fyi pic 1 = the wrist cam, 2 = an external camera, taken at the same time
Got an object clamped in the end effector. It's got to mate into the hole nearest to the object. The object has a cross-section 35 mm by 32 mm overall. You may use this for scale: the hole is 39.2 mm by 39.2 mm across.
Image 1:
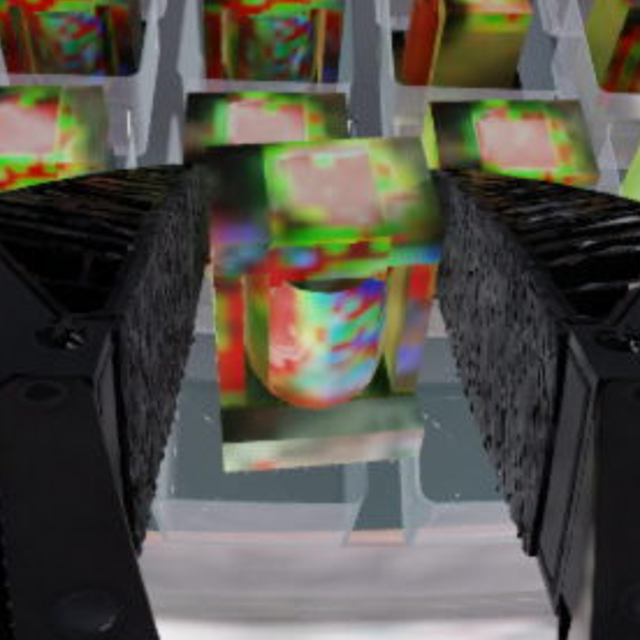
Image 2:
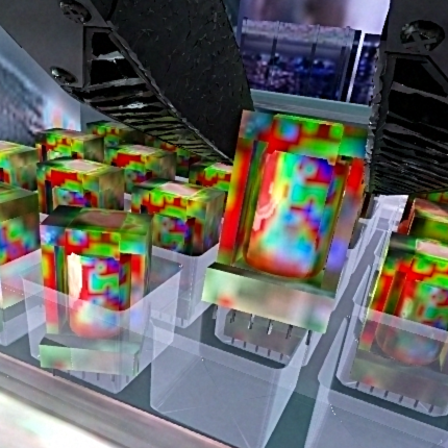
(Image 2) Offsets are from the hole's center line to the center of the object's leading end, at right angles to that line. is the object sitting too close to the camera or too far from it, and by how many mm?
too close to the camera, 3 mm
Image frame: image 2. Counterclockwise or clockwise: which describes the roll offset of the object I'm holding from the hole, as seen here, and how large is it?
Counterclockwise, 6°.
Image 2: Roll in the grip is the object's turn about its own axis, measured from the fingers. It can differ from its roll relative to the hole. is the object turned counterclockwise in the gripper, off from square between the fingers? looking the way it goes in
yes
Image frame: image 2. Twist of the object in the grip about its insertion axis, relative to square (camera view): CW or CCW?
CCW
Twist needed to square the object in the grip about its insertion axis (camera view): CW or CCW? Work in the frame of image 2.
CW
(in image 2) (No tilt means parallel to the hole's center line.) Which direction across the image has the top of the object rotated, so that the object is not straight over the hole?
Right
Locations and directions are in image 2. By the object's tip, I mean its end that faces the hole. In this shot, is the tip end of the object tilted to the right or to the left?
It's tilted to the left.
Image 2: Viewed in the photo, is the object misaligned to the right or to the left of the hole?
Right
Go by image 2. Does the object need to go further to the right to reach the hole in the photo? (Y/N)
N
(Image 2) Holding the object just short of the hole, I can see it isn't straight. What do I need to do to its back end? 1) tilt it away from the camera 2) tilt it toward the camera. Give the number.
2
